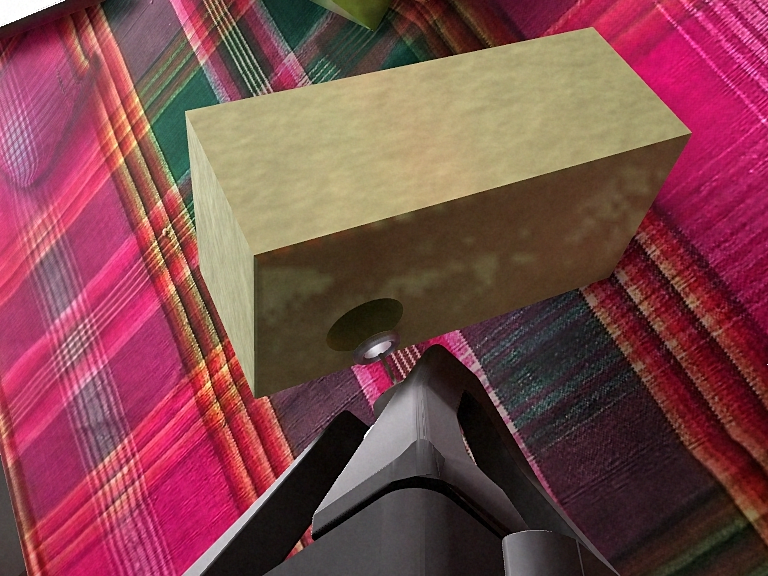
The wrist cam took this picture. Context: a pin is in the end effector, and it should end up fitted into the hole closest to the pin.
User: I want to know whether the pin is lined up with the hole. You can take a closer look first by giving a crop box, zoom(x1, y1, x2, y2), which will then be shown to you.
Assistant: zoom(290, 280, 430, 420)
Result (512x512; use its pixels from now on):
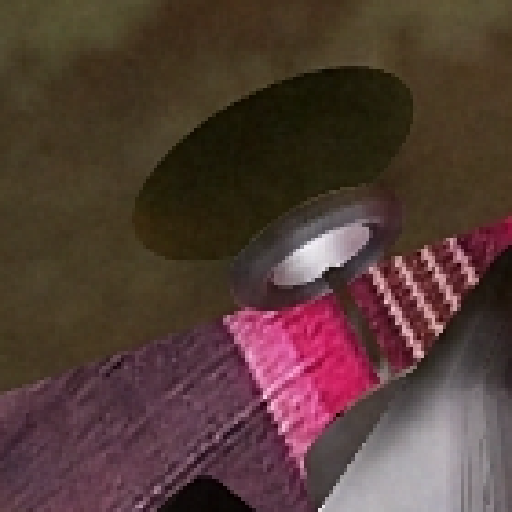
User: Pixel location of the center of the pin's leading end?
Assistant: [305, 226]
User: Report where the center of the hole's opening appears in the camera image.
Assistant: [275, 166]
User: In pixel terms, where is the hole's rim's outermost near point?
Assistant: [239, 99]
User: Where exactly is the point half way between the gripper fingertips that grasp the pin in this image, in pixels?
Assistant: [424, 426]
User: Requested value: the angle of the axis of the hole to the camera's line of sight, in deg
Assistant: 62°
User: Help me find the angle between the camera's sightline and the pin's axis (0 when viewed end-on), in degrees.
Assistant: 70°
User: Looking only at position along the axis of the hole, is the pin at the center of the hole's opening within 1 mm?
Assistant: Yes
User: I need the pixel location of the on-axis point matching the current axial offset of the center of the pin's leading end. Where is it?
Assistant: [279, 174]
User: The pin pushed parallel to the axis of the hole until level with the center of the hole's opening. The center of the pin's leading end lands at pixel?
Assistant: [301, 218]
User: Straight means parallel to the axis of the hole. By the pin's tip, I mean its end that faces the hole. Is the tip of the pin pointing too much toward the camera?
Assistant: Yes
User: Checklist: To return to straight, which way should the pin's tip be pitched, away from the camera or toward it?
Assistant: The tip should be pitched 7° away from the camera.
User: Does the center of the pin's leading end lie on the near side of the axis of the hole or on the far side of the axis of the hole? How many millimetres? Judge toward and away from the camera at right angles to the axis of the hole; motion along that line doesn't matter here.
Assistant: Far side, 8.1 mm
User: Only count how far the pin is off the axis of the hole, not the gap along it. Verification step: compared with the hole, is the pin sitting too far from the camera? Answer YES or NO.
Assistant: YES
